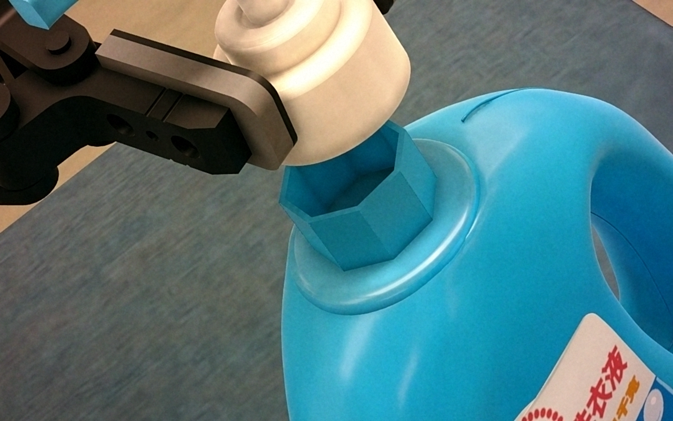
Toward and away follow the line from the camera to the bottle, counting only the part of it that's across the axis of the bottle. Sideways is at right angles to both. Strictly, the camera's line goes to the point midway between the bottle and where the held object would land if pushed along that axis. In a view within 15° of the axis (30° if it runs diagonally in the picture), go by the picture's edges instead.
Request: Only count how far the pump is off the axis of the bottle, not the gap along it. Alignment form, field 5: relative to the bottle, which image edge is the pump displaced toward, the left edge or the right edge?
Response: Right edge
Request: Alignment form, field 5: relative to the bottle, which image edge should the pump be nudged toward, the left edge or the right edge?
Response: Left edge
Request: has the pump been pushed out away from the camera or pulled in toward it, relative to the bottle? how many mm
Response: pushed out away from the camera, 1.2 mm
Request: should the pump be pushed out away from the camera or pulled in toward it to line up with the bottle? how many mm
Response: pulled in toward the camera, 1.2 mm
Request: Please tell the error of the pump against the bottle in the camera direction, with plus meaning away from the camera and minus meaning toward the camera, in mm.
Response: +1.2 mm
